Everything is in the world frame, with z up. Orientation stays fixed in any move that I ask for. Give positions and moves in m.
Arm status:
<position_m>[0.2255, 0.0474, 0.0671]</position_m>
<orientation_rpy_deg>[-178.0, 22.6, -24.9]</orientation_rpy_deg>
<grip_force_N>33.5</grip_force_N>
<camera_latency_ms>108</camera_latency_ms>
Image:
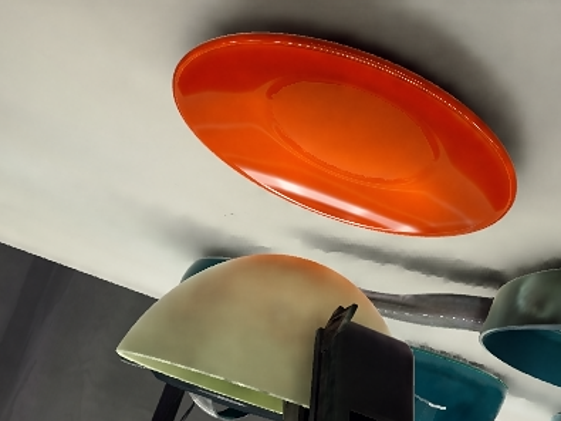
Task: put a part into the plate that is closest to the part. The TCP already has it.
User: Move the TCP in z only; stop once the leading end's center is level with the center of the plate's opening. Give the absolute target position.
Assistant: [0.2255, 0.0474, 0.0346]
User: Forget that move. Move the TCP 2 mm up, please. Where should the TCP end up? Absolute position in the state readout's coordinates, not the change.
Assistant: [0.2255, 0.0474, 0.0691]
